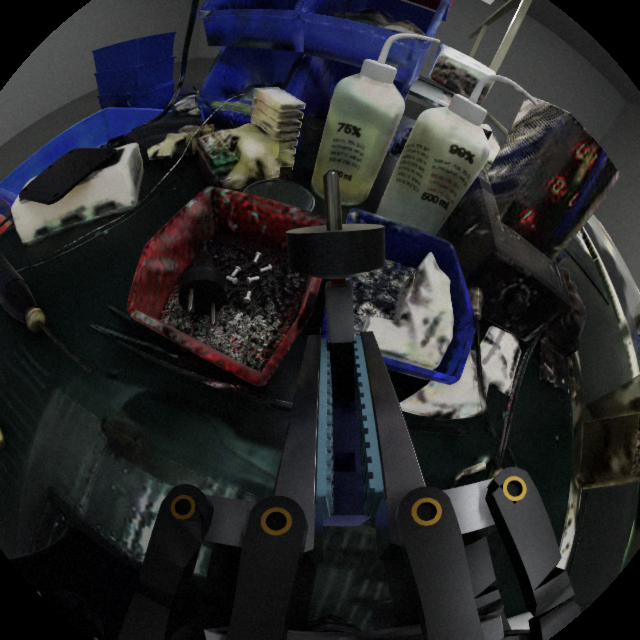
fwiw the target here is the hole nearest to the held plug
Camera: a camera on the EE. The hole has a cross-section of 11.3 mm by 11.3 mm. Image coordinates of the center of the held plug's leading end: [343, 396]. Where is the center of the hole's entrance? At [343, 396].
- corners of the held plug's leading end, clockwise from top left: [332, 389], [354, 389], [355, 403], [332, 404]
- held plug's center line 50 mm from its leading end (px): [338, 280]
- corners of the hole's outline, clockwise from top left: [330, 386], [355, 387], [356, 408], [330, 407]
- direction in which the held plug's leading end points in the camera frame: [0.08, 0.91, 0.40]
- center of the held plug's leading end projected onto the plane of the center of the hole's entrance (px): [342, 401]
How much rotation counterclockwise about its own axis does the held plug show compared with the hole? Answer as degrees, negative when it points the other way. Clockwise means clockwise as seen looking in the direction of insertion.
-2
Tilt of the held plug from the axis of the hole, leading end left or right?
right
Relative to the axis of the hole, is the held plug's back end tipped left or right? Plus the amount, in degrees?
left, 12°
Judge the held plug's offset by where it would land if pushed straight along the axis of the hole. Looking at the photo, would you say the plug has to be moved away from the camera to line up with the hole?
Yes
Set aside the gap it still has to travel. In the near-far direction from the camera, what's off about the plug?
It's too near the camera.
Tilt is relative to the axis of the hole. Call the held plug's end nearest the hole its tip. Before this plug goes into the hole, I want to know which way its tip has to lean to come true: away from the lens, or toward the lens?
Away from the lens
